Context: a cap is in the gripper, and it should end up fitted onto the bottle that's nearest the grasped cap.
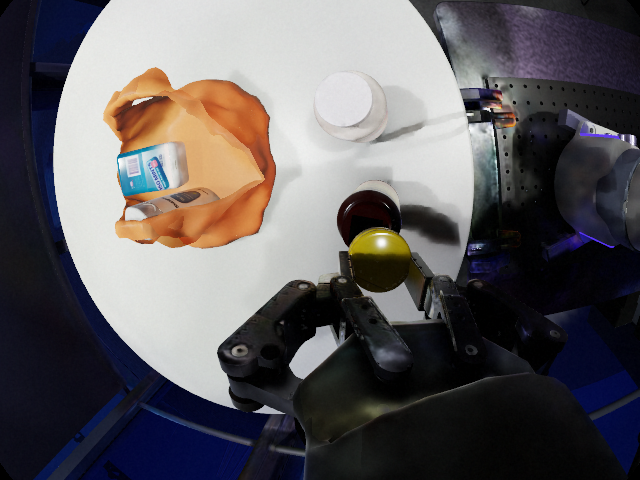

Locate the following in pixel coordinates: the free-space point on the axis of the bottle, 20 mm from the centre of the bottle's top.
(361, 242)
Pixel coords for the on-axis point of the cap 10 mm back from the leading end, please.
(379, 260)
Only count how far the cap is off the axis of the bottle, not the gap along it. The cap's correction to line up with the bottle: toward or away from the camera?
Toward
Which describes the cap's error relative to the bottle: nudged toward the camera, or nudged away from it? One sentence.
It's nudged away from the camera.
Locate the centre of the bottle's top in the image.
(365, 232)
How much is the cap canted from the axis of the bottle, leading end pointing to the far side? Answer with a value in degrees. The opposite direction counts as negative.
11
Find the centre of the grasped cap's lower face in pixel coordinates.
(377, 257)
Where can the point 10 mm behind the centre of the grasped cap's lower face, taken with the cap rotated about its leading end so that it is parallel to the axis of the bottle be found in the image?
(376, 263)
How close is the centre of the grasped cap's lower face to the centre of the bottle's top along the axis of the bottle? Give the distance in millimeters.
8 mm
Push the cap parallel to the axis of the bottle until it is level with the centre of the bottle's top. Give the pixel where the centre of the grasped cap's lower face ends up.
(378, 252)
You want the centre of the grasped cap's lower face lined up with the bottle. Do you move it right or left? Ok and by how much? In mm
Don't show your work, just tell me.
12 mm left
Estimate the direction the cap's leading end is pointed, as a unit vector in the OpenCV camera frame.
[0.07, -0.17, 0.98]
